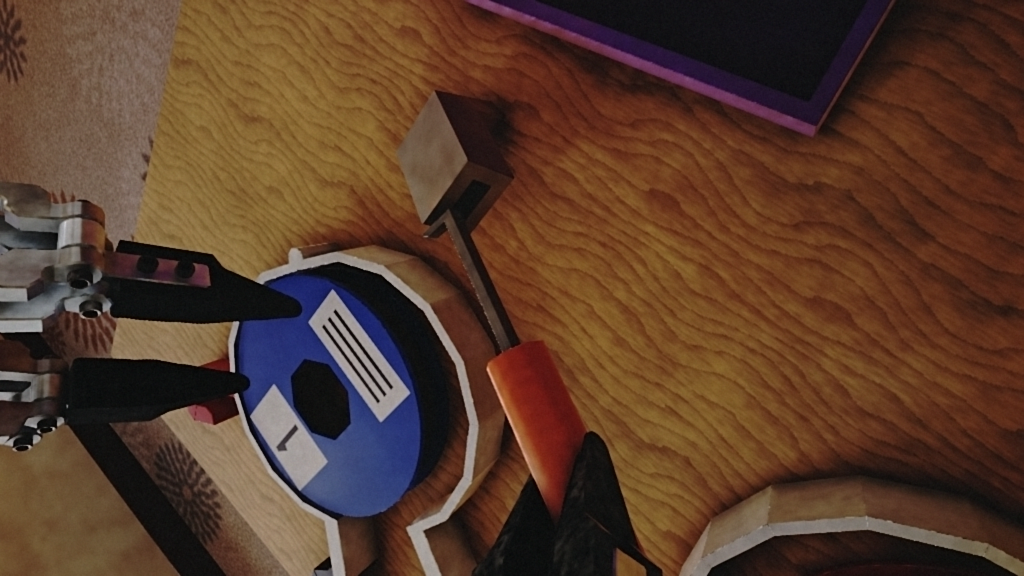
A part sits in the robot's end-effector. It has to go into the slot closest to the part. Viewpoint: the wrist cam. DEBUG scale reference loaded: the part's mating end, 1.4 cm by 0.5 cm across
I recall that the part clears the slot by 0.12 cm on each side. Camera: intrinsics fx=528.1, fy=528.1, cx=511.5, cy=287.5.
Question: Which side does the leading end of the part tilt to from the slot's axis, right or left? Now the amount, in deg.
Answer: 1.5° left
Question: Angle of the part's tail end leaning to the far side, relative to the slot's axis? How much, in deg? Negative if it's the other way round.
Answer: +15.0
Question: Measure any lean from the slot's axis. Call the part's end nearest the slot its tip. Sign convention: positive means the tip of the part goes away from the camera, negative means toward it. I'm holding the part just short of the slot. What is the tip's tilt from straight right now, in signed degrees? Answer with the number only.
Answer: -15.0
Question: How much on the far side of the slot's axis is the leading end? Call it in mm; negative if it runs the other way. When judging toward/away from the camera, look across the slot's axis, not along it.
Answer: +1.8
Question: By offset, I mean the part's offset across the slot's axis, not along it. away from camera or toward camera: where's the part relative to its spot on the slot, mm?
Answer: away from camera, 1.8 mm
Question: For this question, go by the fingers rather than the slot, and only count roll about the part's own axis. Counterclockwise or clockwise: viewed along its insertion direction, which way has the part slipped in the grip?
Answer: It has slipped clockwise in the grip.
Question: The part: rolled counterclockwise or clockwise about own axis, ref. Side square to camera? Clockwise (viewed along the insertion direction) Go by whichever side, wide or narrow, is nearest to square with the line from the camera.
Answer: counterclockwise
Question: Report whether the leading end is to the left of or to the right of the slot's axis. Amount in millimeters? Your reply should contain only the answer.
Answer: 10.8 mm left
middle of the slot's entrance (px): (468, 201)
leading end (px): (440, 221)
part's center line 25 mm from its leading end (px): (469, 288)
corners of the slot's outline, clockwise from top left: (473, 179), (491, 186), (463, 222), (445, 217)
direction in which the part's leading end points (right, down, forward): [-0.41, -0.85, 0.33]
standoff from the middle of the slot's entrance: 1.7 mm
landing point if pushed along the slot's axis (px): (438, 218)
